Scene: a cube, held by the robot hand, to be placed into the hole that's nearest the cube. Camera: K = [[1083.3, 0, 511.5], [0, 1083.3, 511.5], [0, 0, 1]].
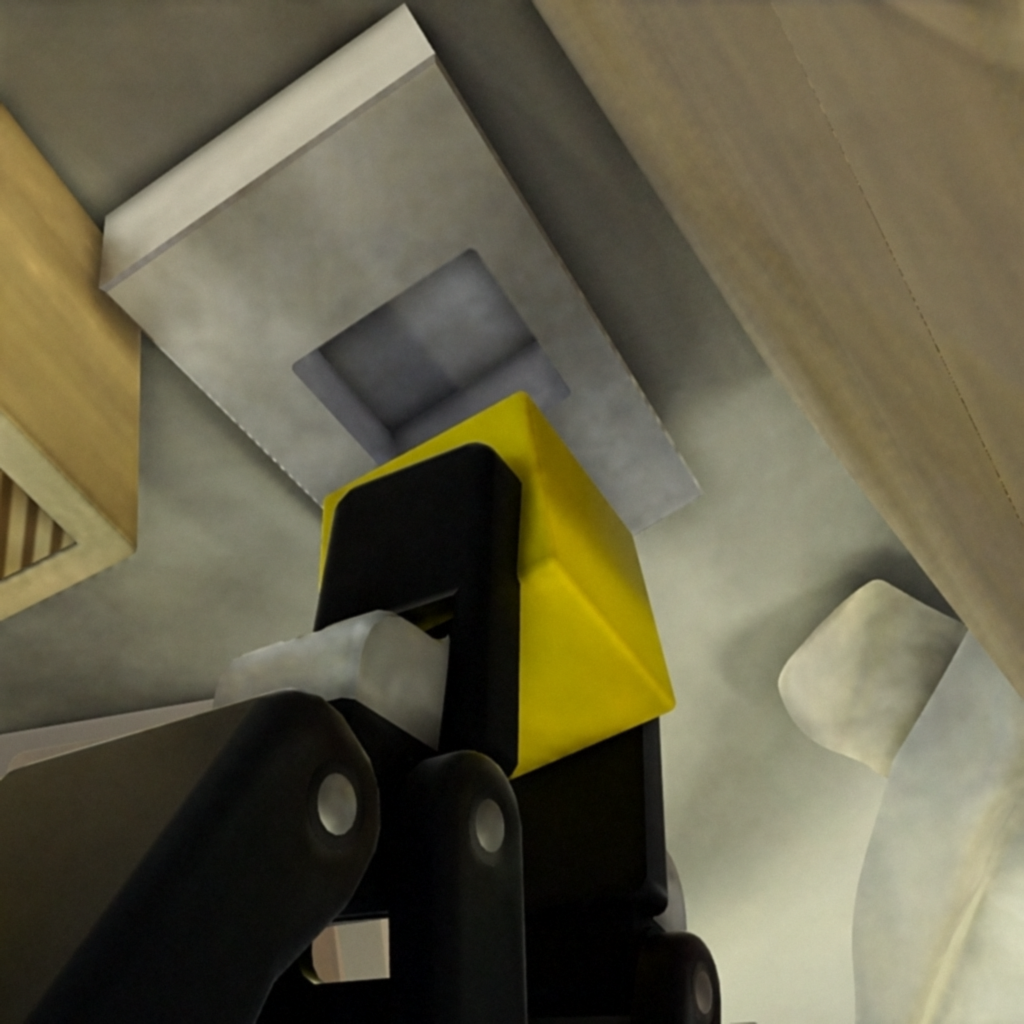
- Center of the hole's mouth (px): [437, 381]
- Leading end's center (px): [482, 515]
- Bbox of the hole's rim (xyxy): [288, 245, 573, 497]
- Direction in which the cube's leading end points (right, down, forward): [-0.09, -0.66, 0.74]
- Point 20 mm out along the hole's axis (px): [465, 459]
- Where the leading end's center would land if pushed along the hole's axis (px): [439, 392]
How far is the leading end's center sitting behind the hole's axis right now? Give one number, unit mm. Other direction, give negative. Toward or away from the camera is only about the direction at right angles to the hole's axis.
2
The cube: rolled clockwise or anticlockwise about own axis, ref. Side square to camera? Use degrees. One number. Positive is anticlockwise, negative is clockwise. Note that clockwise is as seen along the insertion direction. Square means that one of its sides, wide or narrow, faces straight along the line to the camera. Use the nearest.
27.1
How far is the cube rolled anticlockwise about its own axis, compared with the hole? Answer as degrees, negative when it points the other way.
1.3
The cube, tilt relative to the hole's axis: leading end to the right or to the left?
Right
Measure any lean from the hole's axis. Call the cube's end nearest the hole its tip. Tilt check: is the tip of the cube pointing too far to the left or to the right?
right
